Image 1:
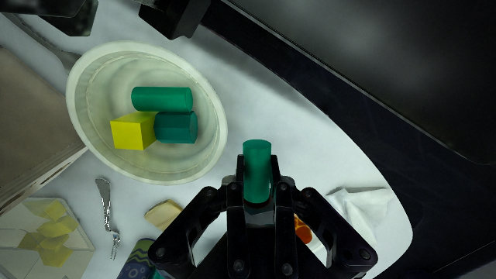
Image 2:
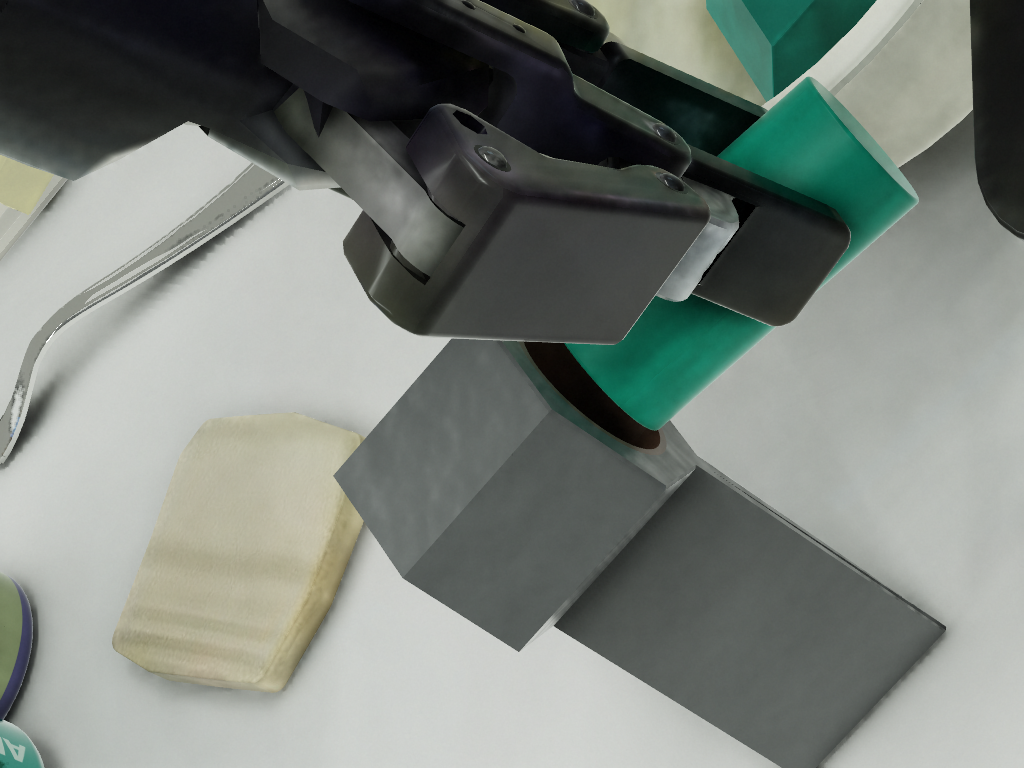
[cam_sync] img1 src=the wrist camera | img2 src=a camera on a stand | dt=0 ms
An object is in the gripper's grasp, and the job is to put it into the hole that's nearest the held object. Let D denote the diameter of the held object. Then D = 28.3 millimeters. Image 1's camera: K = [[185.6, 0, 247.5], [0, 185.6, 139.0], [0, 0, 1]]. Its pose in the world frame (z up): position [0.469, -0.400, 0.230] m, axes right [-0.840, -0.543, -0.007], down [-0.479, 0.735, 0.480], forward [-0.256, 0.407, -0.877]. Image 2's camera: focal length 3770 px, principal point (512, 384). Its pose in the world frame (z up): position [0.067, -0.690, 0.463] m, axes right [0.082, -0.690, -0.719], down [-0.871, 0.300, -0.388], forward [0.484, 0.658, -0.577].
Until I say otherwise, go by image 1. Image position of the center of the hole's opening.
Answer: (256, 197)

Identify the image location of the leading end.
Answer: (256, 195)

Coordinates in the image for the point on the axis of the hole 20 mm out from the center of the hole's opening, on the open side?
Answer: (256, 183)

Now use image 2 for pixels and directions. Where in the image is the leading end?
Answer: (602, 369)

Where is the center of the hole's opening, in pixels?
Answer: (591, 386)

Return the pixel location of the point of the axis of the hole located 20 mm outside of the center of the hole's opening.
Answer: (666, 301)

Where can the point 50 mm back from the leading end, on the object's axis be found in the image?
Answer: (822, 175)

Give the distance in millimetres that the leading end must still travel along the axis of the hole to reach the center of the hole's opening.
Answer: 4 mm

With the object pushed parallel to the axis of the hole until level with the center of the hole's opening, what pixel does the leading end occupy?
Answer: (588, 384)

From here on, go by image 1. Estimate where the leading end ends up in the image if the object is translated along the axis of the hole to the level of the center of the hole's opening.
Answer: (256, 197)

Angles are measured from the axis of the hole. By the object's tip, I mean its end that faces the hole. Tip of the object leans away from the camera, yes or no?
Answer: No

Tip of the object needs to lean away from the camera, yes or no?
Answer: Yes

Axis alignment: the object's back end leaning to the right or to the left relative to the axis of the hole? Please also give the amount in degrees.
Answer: left, 1.3°

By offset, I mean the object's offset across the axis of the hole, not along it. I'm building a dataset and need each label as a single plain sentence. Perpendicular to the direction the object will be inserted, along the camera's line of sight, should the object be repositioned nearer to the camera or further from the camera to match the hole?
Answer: It should be repositioned further from the camera.

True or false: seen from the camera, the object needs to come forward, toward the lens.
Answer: False
